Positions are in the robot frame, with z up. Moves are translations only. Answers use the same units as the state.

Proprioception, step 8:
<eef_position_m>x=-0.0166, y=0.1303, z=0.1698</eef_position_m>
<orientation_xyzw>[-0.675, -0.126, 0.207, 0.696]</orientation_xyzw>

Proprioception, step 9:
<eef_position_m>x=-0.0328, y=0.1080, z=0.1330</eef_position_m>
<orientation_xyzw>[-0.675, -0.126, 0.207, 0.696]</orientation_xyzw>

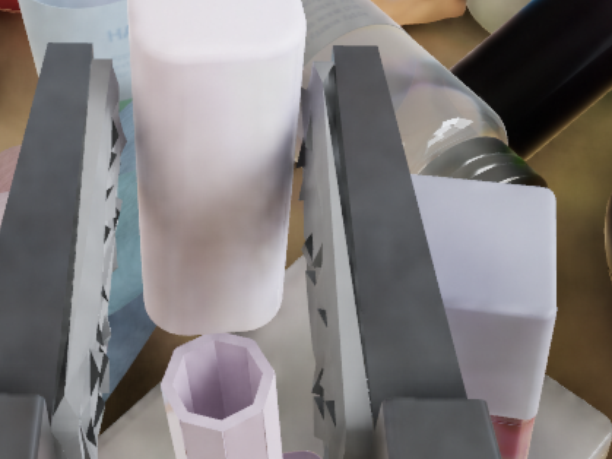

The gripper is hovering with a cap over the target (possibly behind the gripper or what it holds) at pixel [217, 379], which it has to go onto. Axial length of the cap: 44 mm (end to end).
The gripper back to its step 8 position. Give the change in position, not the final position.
x=0.0162, y=0.0223, z=0.0368
